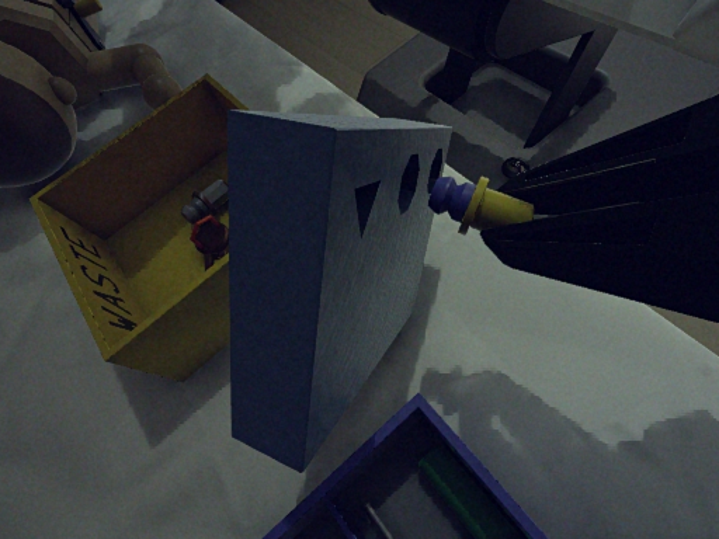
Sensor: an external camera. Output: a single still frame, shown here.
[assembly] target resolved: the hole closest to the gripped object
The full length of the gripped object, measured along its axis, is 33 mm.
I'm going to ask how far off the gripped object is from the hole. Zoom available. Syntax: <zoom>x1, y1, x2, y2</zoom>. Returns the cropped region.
<zoom>340, 80, 560, 300</zoom>
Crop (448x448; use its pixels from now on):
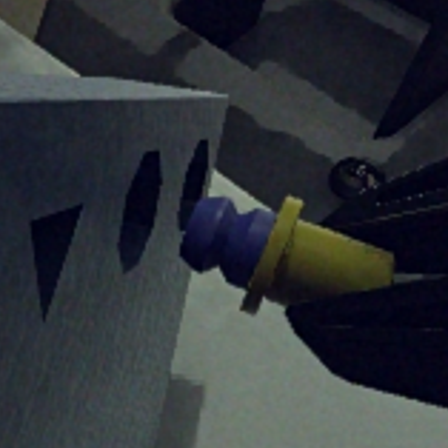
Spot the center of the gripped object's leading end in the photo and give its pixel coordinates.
[189, 227]
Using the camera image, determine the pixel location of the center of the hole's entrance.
[141, 212]
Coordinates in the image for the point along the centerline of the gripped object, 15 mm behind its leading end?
[273, 257]
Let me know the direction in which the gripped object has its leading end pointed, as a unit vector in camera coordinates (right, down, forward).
[-0.90, -0.38, 0.20]
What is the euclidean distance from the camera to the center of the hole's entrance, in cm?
13.2 cm
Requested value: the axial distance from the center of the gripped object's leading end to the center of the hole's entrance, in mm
7.2
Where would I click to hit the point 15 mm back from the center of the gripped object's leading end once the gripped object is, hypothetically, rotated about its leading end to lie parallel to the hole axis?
[277, 245]
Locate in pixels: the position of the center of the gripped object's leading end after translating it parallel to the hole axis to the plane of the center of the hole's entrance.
[150, 218]
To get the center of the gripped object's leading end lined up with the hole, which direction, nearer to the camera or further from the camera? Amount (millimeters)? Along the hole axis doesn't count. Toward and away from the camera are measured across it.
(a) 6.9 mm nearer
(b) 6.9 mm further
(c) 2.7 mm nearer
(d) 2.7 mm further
a
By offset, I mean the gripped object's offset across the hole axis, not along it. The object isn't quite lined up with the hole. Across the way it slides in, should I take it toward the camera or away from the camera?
toward
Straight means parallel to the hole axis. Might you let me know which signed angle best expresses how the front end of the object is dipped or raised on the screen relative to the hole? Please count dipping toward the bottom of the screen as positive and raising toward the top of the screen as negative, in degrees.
-8°
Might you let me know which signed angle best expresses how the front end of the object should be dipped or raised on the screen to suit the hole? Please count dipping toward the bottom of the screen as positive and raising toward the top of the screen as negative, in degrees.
+8°
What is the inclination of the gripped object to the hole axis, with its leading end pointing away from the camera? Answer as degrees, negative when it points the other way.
-5
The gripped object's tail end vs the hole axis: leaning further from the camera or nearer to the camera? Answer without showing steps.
Further
